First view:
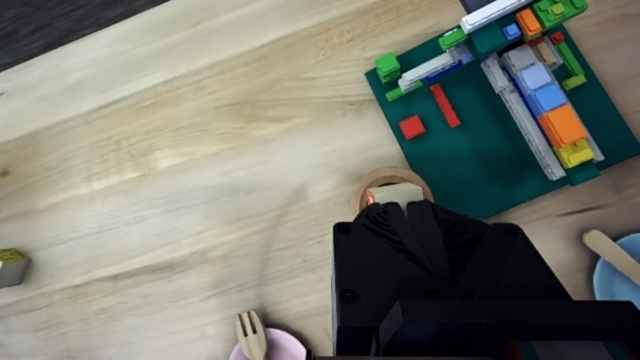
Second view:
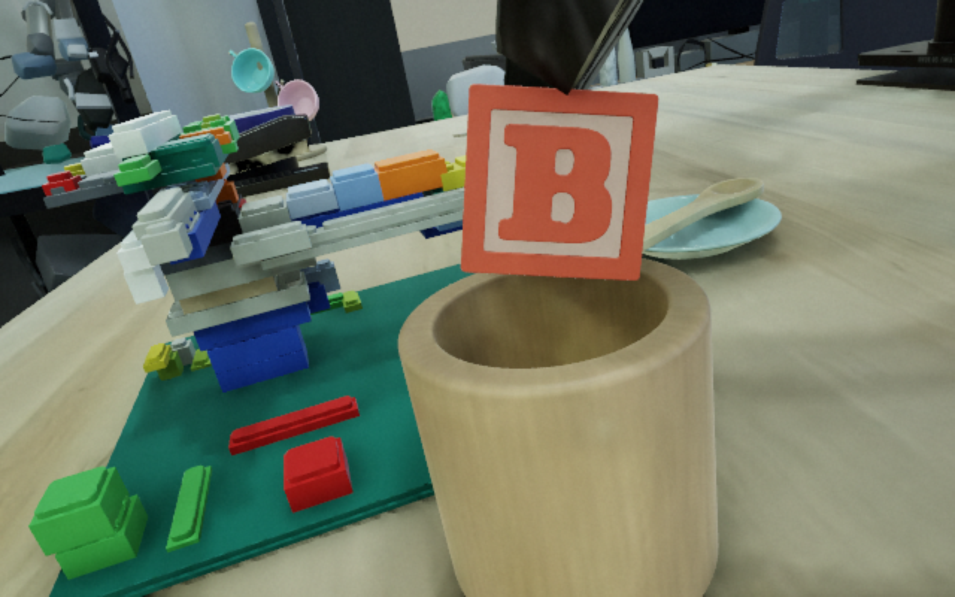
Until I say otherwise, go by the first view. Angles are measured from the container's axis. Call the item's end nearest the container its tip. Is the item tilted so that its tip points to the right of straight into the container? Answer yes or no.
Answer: no

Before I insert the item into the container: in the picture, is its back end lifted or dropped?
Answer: Dropped

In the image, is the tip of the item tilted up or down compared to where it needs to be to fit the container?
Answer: up
